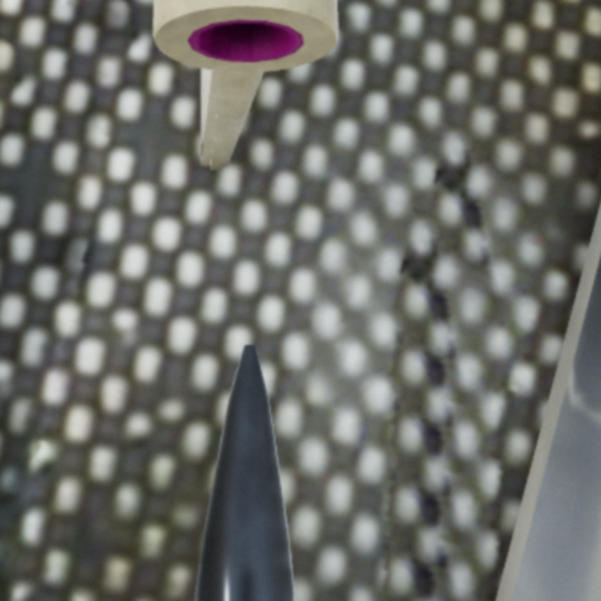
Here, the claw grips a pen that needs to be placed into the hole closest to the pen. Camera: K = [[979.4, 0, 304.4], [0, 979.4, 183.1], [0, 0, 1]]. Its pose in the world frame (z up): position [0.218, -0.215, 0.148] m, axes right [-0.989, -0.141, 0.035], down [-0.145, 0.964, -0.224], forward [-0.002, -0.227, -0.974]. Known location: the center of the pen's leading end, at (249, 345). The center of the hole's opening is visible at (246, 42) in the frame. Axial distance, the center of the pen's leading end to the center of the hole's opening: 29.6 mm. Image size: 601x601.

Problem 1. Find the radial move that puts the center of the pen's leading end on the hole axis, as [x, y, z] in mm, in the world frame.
[0.0, 0.0, 6.3]
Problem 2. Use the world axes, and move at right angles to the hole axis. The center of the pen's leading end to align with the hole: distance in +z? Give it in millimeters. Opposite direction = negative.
6.3
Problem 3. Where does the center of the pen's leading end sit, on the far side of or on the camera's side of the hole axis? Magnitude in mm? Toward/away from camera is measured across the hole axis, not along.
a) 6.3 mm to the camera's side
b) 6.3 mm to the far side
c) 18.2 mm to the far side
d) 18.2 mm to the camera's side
b
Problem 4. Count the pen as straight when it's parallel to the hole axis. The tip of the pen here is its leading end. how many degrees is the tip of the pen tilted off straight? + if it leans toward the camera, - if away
-6°
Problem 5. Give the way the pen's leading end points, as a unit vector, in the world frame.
[0.14, -0.99, -0.10]
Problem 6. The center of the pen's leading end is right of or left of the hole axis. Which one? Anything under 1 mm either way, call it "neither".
neither
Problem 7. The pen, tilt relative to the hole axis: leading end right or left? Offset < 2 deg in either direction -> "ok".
ok
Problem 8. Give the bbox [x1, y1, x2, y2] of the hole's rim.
[195, 23, 296, 59]
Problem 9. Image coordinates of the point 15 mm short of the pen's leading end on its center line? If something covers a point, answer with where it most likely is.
(246, 504)
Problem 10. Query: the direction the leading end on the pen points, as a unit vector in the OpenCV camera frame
[0.00, -0.95, 0.32]
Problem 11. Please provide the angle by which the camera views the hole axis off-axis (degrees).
69
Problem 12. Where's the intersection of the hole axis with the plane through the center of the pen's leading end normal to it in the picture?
(248, 341)
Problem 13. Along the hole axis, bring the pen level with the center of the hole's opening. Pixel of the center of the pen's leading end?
(247, 63)
